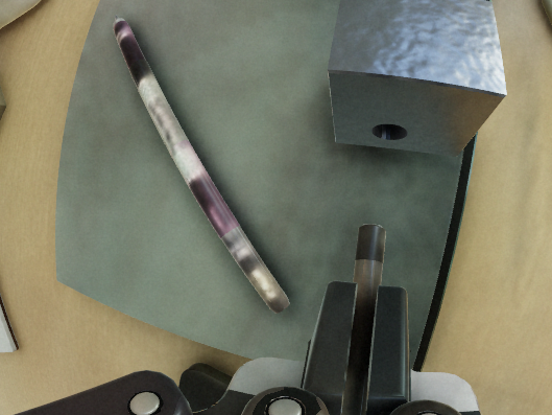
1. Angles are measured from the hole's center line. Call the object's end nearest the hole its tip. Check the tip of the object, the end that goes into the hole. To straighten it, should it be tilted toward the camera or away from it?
Toward the camera
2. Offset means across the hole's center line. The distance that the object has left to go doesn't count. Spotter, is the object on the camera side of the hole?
No
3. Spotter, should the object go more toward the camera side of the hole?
Yes
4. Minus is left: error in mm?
-2.6 mm
